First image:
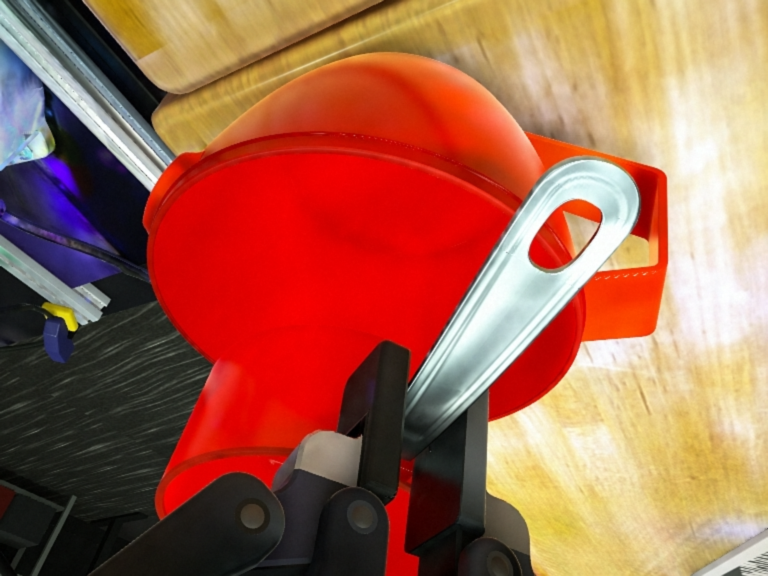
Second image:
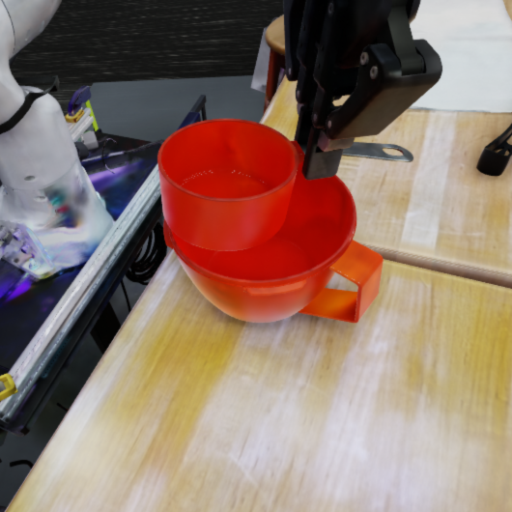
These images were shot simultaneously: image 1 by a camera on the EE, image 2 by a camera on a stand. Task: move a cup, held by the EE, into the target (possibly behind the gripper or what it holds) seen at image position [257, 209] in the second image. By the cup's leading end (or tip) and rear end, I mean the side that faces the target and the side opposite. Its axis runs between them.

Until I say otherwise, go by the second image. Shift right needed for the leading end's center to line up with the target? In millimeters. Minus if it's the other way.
24.3
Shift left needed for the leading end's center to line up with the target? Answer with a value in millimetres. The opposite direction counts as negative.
-24.3
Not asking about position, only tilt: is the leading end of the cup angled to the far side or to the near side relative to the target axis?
near side
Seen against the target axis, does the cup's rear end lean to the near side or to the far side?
far side
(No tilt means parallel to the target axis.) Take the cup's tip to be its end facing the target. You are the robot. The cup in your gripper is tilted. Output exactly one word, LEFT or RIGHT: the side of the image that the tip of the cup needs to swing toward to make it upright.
RIGHT
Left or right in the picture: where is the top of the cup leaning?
Right
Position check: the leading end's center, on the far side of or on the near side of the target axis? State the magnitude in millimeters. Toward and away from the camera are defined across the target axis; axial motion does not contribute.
13.6 mm to the near side
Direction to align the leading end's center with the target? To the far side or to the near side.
far side
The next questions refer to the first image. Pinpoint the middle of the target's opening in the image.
(357,324)
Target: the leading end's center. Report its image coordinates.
(336,410)
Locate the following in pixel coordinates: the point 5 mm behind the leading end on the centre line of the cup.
(333,423)
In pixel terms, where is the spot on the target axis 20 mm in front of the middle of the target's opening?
(344,377)
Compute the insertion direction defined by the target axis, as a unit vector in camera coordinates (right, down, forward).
[0.18, -0.75, 0.64]
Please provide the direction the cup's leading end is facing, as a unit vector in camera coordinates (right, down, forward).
[0.12, -0.67, 0.73]
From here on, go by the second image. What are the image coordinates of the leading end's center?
(223,208)
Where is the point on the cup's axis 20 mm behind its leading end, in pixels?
(225,185)
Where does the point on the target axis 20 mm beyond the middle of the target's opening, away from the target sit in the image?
(257,188)
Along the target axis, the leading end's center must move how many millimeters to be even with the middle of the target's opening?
16.6 mm
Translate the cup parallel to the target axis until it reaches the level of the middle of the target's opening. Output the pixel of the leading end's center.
(225,224)
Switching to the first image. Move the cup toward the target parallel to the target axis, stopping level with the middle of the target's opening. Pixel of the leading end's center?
(347,369)
